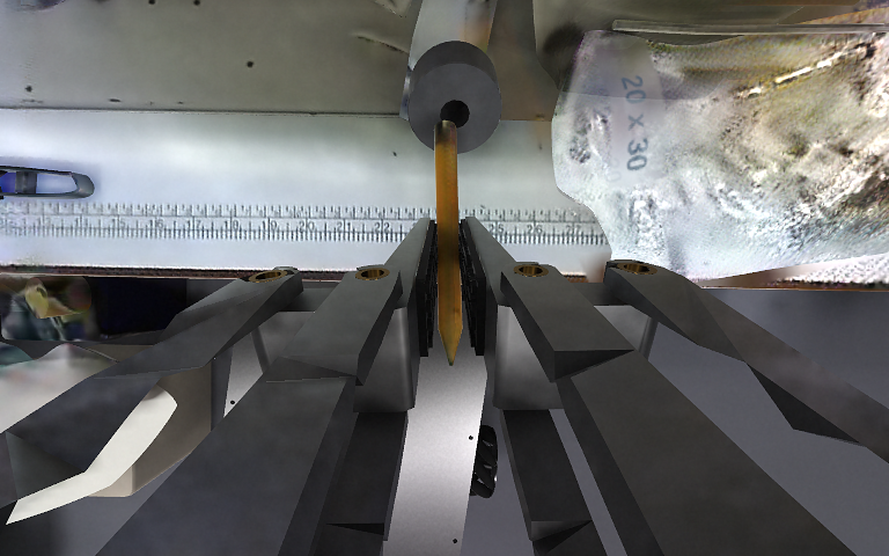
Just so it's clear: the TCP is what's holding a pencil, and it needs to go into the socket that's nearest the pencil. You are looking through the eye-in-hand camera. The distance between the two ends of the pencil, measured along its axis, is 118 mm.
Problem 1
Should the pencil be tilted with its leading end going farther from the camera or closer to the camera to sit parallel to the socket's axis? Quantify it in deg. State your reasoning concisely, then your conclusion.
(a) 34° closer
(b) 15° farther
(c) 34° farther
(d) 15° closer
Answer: If it were straight, the pencil would be seen about 34° from end-on
It's seen about 49° from end-on
Its back end leans 49 - 34 = 15° farther from the camera, so its leading end points closer to the camera
Answer: b
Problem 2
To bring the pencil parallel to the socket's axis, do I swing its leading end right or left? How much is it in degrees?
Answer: left, 1°
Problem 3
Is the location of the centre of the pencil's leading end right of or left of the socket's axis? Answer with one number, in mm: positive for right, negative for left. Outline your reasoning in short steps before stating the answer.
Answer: Leading end at [445, 126], socket at [454, 114]
Gap along the axis ≈ 8.7 mm
Pushed straight in, it lands at [444, 116]
Its miss has a component of 10.2 px left
Scale that way ≈ 1.89 px/mm
Offset = 10.2 / 1.89 = 5.4 mm
Answer: -5.4
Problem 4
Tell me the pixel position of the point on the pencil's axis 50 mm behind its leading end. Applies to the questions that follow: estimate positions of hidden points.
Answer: [447, 216]
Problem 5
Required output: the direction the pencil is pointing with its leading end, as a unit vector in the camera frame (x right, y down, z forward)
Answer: [-0.02, -0.97, 0.23]
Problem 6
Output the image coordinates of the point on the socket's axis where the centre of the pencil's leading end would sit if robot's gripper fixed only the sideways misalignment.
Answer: [455, 125]
